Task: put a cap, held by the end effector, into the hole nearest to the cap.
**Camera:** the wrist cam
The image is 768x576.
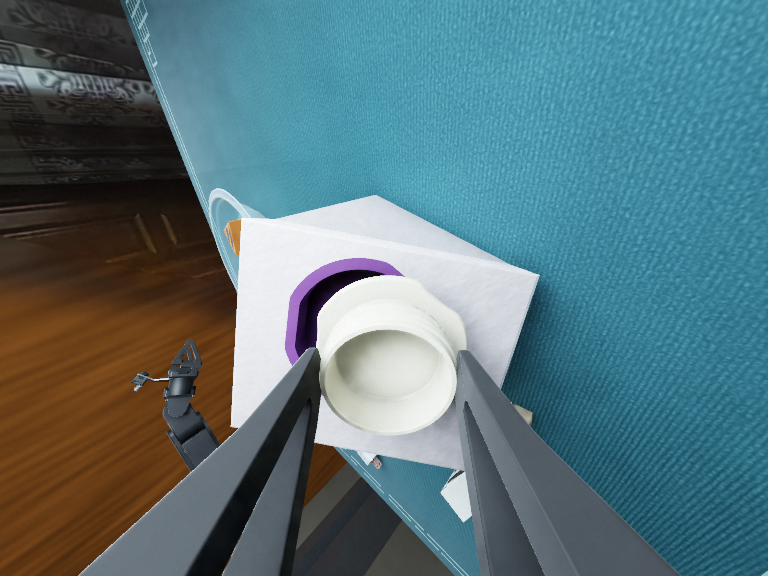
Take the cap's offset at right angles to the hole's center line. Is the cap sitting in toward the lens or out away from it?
in

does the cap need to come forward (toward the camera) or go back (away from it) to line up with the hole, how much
back, 5.5 mm

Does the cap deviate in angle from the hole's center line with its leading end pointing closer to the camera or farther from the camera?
closer

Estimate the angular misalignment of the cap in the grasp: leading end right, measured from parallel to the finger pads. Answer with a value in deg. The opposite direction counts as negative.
0

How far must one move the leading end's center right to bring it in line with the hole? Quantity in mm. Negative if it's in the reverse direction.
-12.8

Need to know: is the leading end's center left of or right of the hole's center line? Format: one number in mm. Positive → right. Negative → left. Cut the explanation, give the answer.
+12.8

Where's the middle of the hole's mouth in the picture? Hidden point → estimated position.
(361, 337)

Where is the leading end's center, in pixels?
(388, 347)

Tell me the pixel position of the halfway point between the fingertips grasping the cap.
(387, 359)

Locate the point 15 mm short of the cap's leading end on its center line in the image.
(388, 371)

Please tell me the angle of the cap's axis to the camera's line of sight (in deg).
33

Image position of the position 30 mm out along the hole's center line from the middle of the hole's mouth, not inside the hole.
(350, 372)

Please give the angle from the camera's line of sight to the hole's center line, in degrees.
26

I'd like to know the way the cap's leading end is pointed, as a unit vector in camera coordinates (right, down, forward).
[0.03, -0.35, 0.94]

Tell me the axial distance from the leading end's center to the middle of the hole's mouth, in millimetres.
16.0

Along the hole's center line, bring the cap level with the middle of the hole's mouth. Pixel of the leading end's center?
(389, 332)
